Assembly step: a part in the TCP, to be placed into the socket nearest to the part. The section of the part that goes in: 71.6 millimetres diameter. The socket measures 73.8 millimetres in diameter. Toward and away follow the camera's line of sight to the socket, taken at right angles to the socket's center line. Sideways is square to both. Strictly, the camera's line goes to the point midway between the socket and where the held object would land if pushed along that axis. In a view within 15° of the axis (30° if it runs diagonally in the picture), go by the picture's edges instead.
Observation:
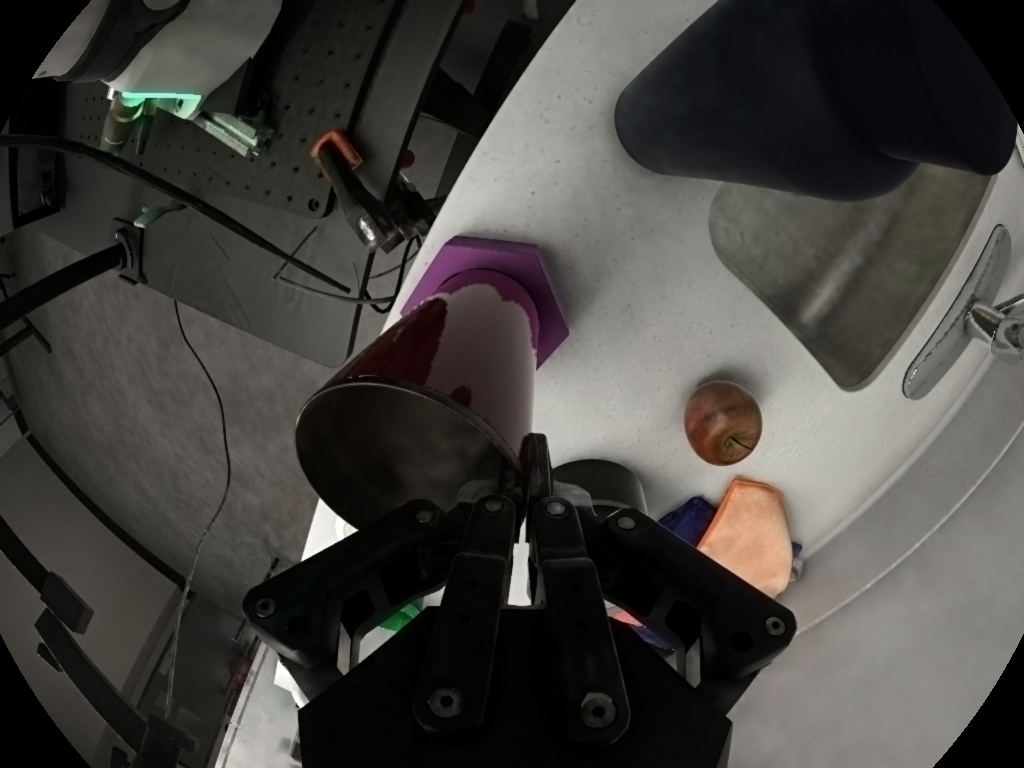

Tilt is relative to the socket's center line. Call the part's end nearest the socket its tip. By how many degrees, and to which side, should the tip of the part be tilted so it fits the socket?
3° to the left
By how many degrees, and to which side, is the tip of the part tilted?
3° to the right
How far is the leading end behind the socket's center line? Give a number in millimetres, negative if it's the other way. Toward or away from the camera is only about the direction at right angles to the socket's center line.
-3.3
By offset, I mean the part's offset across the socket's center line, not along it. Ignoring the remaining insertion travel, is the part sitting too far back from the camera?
No.
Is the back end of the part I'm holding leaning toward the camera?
No.
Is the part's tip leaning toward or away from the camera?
It's leaning toward the camera.
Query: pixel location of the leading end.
(484, 321)
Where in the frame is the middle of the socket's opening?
(482, 322)
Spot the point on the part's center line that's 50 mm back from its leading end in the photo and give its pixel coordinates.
(464, 359)
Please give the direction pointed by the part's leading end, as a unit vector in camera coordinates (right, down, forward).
[0.15, -0.54, 0.83]
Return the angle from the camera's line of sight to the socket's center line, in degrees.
24°
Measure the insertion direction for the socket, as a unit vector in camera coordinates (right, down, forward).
[0.08, -0.51, 0.85]
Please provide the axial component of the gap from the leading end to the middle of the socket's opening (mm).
4.1 mm
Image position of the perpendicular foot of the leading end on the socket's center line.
(481, 325)
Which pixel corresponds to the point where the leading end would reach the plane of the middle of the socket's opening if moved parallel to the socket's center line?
(485, 318)
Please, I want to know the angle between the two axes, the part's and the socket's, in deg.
4°
